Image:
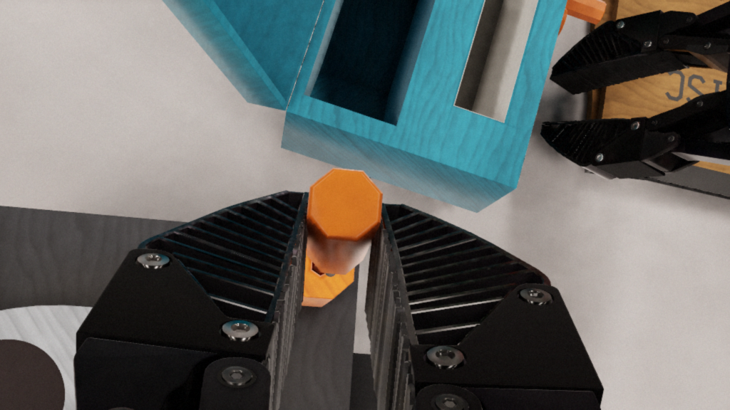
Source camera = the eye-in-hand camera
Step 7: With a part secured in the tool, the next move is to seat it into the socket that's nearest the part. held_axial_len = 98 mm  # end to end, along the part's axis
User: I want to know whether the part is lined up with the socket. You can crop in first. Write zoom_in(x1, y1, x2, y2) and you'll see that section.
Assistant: zoom_in(270, 240, 370, 340)
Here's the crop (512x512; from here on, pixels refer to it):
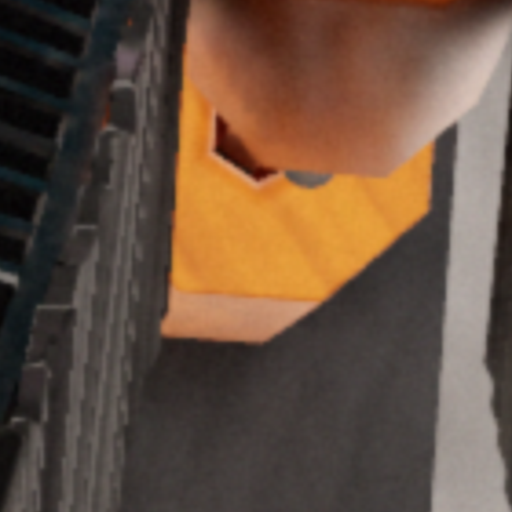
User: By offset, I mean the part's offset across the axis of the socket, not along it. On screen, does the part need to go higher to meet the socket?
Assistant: Yes
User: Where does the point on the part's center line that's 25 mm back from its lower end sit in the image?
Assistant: [322, 102]
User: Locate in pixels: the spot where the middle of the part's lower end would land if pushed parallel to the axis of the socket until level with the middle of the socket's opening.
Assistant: [282, 190]
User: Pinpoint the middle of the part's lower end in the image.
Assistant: [309, 162]
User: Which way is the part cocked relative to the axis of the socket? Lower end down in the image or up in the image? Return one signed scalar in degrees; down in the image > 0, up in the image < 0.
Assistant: 2
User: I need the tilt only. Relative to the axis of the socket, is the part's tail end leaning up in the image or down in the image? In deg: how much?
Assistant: 2° up
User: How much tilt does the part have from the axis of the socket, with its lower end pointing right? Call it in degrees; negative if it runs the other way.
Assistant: 4
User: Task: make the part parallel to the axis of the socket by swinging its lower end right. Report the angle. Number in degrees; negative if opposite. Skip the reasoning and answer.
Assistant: -4
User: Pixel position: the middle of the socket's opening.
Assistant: [263, 126]
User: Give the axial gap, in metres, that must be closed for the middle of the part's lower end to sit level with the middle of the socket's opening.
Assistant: Hard to tell when looking along the axis: about 0.0000 to 0.0250 m. A side view would settle it.
